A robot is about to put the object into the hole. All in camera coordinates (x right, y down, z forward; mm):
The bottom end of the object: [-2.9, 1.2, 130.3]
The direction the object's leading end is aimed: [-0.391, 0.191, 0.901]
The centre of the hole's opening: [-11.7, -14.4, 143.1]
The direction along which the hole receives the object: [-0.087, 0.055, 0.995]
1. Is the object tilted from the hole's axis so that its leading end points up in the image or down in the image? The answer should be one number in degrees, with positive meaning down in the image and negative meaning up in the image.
+8
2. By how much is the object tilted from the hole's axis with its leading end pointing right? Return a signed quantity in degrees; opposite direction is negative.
-18
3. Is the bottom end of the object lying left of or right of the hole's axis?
Right
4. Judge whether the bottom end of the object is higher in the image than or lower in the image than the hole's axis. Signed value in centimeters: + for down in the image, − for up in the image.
+1.6
